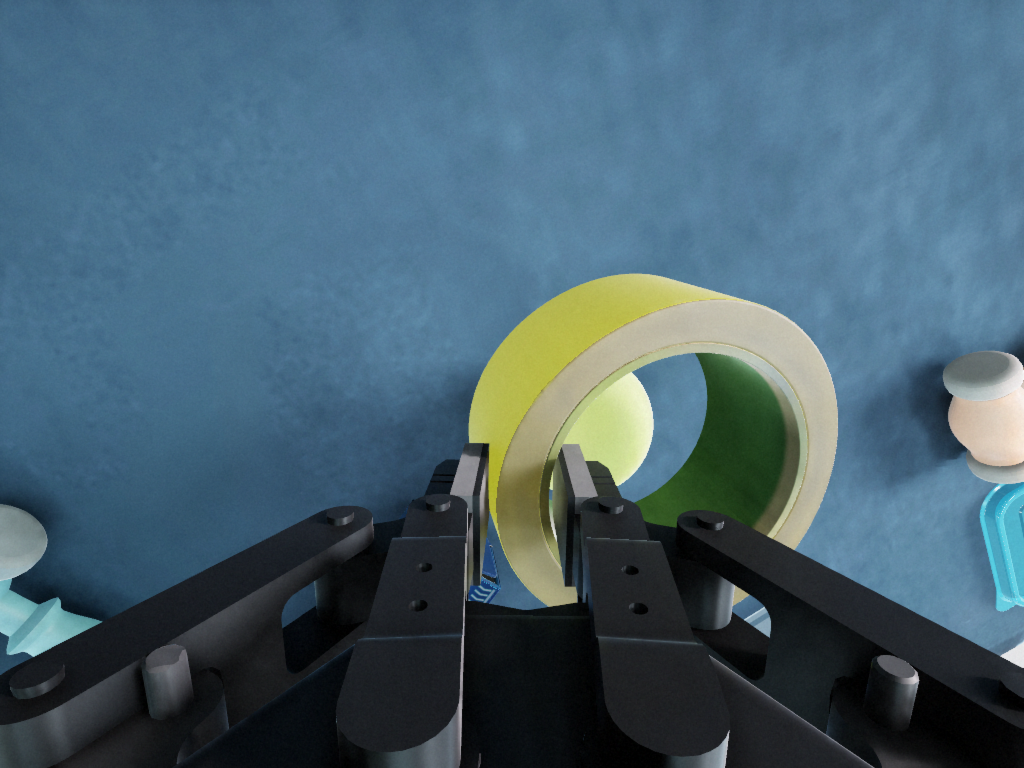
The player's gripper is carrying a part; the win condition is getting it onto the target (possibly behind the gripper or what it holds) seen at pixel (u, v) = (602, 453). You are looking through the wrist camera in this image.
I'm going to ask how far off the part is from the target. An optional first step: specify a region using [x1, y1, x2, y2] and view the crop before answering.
[380, 250, 780, 650]
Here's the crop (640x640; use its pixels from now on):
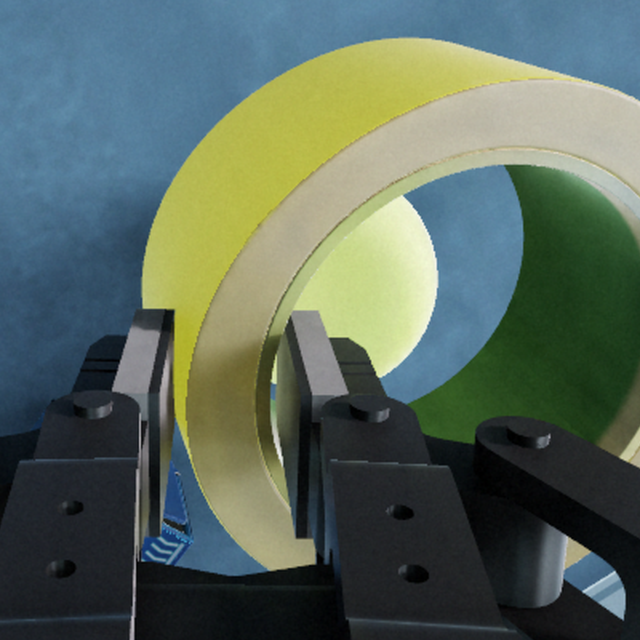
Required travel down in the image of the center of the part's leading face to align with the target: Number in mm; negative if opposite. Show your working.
Leading end at (371, 267), target at (355, 325)
Gap along the axis ≈ 14.4 mm
Pushed straight on, it lands at (350, 245)
Its miss has a component of 80.2 px up in the image
Scale that way ≈ 3.77 px/mm
Offset = 80.2 / 3.77 = 21.3 mm
Answer: 21.3
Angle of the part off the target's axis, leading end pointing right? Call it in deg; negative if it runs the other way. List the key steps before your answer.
Leading end at (371, 267)
30 mm back along its center line: (430, 324)
If it were straight, that would be at (423, 324)
The difference has a component of 7.2 px right
At about 4.89 px/mm, that's 7.2 / 4.89 = 1.5 mm
Its rear end leans asin(1.5 / 30) = 3° that way, so its leading end points left
Answer: -3
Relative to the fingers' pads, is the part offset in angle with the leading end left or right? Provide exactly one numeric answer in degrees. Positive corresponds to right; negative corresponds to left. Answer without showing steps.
-13
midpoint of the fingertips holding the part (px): (227, 377)
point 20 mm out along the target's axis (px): (383, 362)
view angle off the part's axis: 32 deg
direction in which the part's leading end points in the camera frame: [-0.22, -0.31, 0.92]
